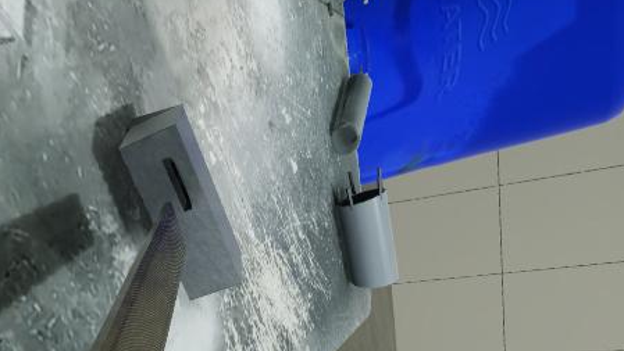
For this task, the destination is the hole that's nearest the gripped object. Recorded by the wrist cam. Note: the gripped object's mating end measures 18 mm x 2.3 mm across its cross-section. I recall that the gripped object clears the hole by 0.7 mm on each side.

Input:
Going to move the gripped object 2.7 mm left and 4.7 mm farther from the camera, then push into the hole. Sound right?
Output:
No. That move goes the wrong way. Tilt the gripped object's tail end 2 deg right and 2 deg farther from the camera, pivoting on its leading end. Turn it 6 deg counterclockwise, as seen from its tail end. Move the gripped object 2.7 mm left and 4.7 mm closer to the camera. Then guide it straight in.
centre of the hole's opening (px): (178, 184)
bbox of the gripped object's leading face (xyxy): [164, 201, 186, 254]
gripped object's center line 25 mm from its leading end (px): (166, 259)
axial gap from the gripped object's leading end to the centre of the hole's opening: 25.7 mm
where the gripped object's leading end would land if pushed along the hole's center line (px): (182, 199)
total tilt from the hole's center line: 3 deg
